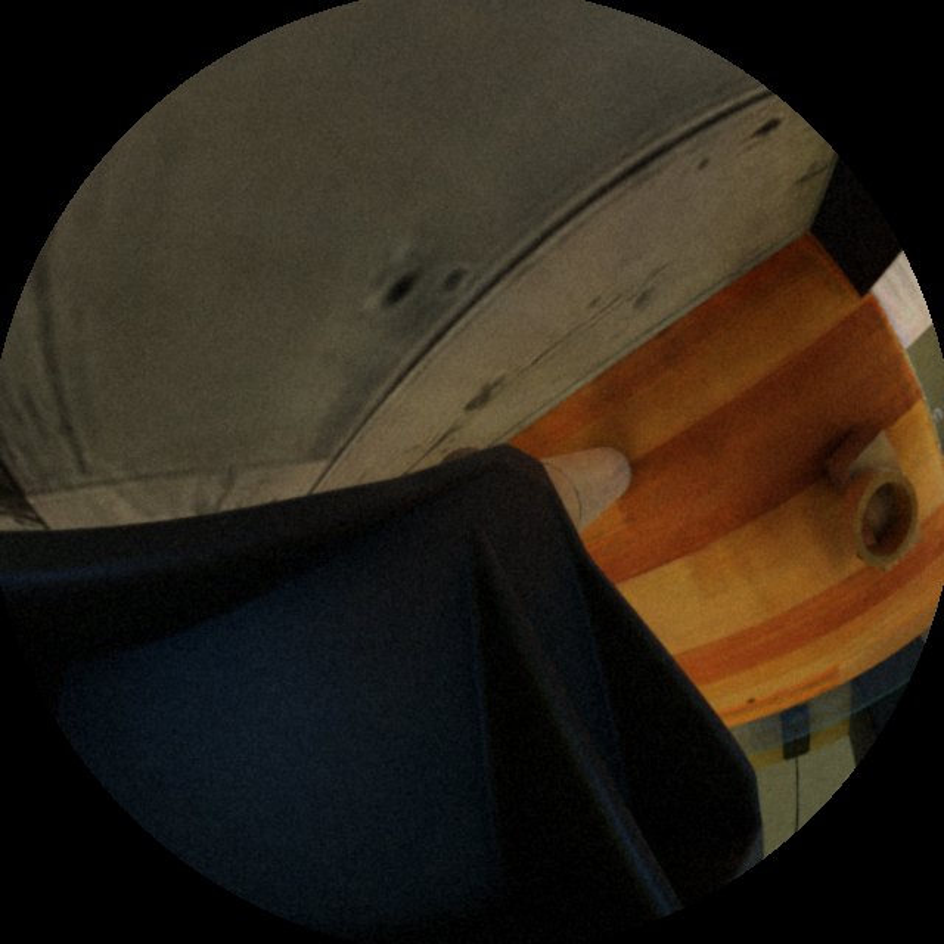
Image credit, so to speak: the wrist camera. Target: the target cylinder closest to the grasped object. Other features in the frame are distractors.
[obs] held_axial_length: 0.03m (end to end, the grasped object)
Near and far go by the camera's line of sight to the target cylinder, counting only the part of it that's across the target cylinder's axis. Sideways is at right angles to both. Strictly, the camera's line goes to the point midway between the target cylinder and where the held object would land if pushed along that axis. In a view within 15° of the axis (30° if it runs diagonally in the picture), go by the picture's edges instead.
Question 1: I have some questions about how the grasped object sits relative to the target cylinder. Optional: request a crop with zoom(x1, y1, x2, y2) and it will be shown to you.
zoom(450, 370, 670, 590)
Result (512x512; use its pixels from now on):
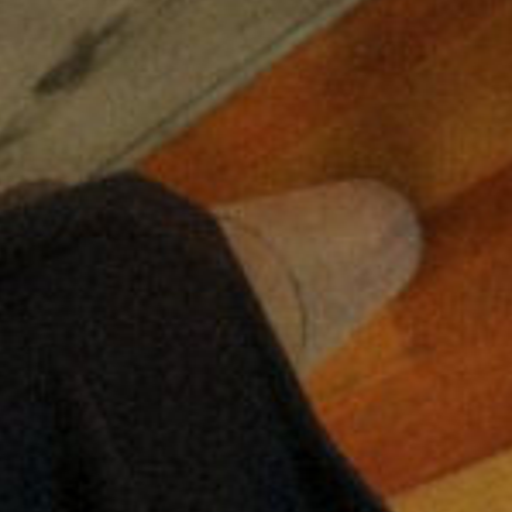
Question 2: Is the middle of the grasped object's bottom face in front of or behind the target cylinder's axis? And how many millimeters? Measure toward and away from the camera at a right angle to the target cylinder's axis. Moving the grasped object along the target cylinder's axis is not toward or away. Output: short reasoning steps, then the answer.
Leading end at (199, 335), target cylinder at (201, 323)
Gap along the axis ≈ 7.5 mm
Pushed straight on, it lands at (223, 322)
Its miss has a component of 20.9 px toward the viewer
Scale that way ≈ 6.66 px/mm
Offset = 20.9 / 6.66 = 3.1 mm
Final answer: in front, 3.1 mm
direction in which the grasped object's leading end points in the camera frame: [0.72, 0.13, 0.68]
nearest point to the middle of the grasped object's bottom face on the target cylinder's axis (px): (175, 335)
